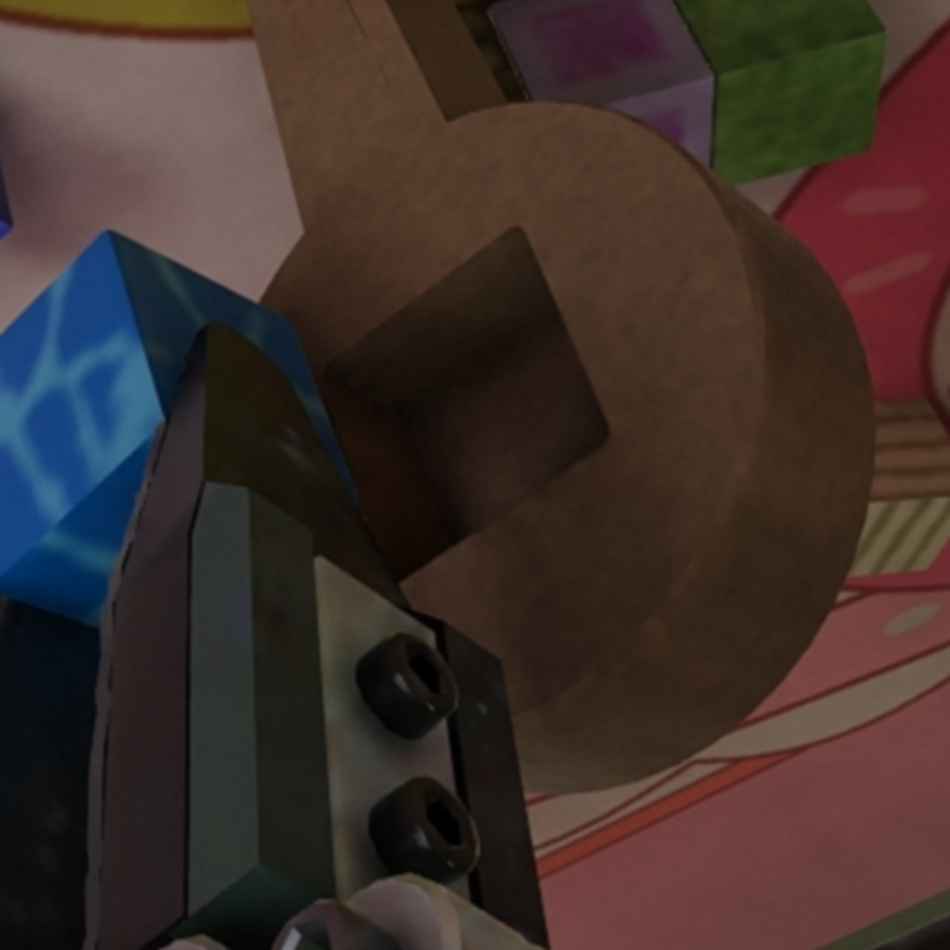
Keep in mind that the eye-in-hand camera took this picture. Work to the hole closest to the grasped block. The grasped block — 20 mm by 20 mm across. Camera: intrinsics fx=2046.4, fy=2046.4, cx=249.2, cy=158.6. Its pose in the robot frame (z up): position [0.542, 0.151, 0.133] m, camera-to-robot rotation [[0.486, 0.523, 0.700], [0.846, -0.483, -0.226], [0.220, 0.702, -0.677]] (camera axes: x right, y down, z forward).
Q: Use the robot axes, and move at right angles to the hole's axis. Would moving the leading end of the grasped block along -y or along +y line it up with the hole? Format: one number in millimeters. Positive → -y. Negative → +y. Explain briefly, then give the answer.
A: Move toward the bottom of the picture ≈ -13.5 mm, along [0.17, -0.79, 0.59]
Move to the far side ≈ -8.3 mm, along [0.13, -0.58, -0.81]
y: -13.5 × -0.79 + -8.3 × -0.58 = 15.5 mm
Answer: -15.5
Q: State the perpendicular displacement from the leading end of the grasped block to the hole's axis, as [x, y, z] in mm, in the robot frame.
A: [-3.4, 15.4, -1.2]
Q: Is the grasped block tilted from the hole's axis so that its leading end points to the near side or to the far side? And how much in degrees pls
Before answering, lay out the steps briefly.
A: Leading end at [241, 488]
20 mm back along its center line: [43, 404]
If it were straight, that would be at [56, 402]
The difference has a component of 10.8 px to the far side
At about 8.66 px/mm, that's 10.8 / 8.66 = 1.2 mm
Its tail end leans asin(1.2 / 20) = 3° that way, so its leading end points to the near side
Answer: near side, 3 deg
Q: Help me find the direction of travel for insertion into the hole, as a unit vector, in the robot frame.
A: [0.98, 0.21, 0.00]
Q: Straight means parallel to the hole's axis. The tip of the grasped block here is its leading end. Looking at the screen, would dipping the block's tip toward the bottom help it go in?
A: Yes
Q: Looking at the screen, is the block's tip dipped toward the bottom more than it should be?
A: No
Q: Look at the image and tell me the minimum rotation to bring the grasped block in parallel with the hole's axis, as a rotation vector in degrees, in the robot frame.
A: [0, 2, -3]
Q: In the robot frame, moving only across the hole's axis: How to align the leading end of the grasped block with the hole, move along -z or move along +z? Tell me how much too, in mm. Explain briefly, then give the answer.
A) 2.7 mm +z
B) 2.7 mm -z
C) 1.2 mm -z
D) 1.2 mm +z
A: Move toward the bottom of the picture ≈ -13.5 mm, along [0.17, -0.79, 0.59]
Move to the far side ≈ -8.3 mm, along [0.13, -0.58, -0.81]
z: -13.5 × 0.59 + -8.3 × -0.81 = -1.2 mm
Answer: C
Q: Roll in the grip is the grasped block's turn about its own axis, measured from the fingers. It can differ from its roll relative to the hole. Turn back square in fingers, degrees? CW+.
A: +2°
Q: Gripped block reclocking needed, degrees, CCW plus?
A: -2°
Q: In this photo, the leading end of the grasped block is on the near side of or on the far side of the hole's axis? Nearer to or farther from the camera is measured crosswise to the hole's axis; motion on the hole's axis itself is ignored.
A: far side
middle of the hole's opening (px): [455, 401]
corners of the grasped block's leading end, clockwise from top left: [131, 470], [294, 316], [368, 510], [185, 669]
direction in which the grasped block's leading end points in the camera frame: [0.70, 0.40, 0.59]
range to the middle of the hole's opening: 16.0 cm
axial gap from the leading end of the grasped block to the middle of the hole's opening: 8.2 mm
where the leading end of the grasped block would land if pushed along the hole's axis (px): [309, 520]
